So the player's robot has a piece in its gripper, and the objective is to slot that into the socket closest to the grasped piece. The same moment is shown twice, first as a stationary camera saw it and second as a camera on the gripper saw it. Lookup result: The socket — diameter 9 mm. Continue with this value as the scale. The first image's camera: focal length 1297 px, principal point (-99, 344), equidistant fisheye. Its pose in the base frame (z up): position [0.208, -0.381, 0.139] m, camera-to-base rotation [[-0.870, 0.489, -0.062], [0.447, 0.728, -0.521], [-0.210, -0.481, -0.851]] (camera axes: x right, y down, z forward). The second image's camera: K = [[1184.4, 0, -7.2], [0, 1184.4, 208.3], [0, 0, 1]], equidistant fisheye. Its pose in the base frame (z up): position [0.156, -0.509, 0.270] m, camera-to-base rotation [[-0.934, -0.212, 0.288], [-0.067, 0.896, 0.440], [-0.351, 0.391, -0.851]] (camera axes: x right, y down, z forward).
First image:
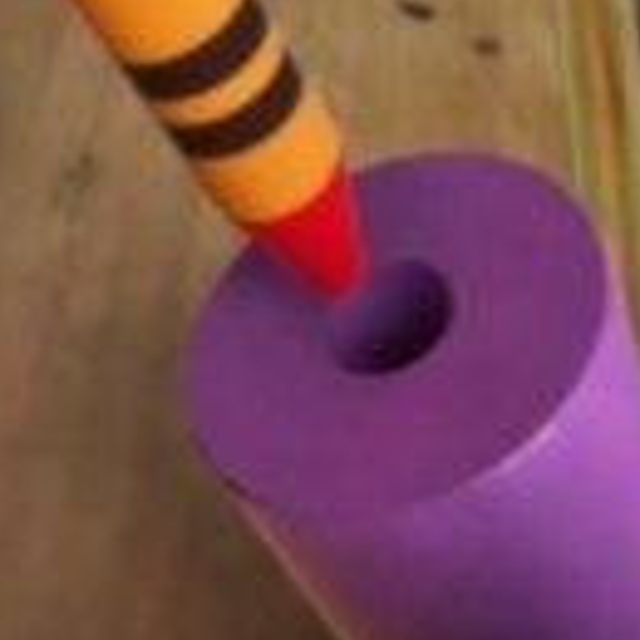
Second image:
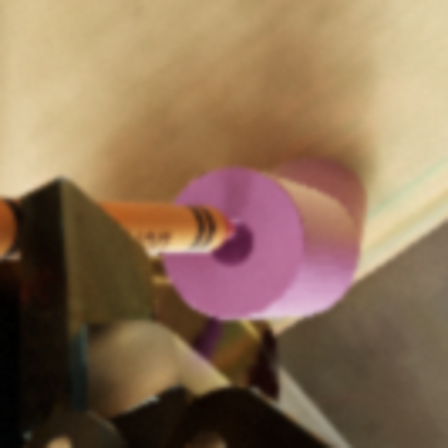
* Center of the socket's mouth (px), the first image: (386, 316)
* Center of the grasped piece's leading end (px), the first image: (342, 280)
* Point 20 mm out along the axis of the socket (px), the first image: (255, 82)
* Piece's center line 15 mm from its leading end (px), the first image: (245, 120)
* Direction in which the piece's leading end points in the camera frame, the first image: [0.58, 0.55, 0.60]
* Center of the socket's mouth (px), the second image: (231, 242)
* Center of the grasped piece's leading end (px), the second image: (227, 228)
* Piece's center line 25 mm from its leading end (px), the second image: (173, 228)
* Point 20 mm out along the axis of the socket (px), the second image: (194, 237)
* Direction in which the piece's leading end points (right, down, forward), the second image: [0.54, 0.01, 0.84]
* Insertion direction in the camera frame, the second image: [0.50, 0.07, 0.86]
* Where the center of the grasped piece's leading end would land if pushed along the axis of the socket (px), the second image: (231, 228)
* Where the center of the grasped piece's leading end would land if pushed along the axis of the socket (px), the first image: (356, 304)
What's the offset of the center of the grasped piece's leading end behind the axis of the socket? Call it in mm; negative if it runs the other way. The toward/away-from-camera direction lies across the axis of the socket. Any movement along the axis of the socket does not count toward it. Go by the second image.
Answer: 0
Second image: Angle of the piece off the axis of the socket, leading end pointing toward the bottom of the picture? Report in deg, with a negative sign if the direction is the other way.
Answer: -3.5
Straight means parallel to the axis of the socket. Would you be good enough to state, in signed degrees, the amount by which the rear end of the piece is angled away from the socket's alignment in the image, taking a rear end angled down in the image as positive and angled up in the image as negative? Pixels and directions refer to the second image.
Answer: +3.5°
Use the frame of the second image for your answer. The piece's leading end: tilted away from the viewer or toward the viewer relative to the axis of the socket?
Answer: Toward
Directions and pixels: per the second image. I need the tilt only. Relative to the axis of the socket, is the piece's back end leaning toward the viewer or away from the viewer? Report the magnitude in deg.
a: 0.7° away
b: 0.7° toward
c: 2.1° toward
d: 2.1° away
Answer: d
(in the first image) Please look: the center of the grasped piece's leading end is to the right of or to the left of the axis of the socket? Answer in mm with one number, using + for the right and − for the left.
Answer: -1
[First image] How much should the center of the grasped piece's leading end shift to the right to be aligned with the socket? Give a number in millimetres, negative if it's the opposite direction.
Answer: +1
